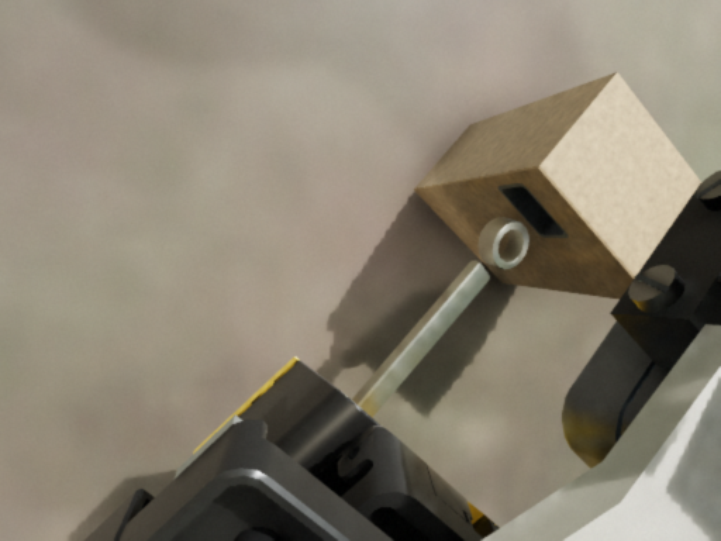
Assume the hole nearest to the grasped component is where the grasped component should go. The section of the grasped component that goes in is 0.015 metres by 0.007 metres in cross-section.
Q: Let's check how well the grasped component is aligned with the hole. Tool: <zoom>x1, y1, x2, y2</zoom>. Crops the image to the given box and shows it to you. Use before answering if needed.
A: <zoom>340, 130, 590, 380</zoom>
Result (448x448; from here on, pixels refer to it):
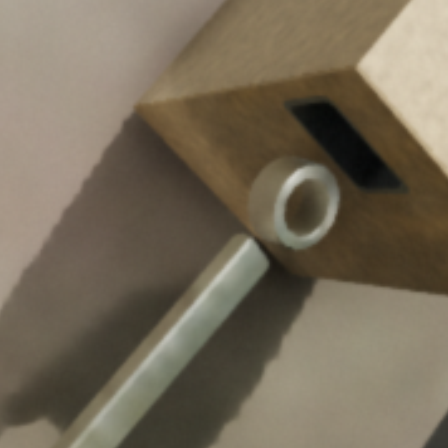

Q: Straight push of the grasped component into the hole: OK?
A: No. Twist the grasped component 18 deg counterclockwise, as seen from its rear end. Then guide it straight in.
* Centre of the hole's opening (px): (345, 146)
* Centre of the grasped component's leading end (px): (321, 170)
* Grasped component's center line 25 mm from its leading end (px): (227, 280)
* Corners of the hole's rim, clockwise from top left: (287, 106), (329, 100), (405, 187), (360, 187)
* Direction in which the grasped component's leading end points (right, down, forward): [0.66, -0.73, 0.16]
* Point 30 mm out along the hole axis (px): (236, 279)
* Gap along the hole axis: 5.9 mm
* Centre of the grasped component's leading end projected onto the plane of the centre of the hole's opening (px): (341, 145)
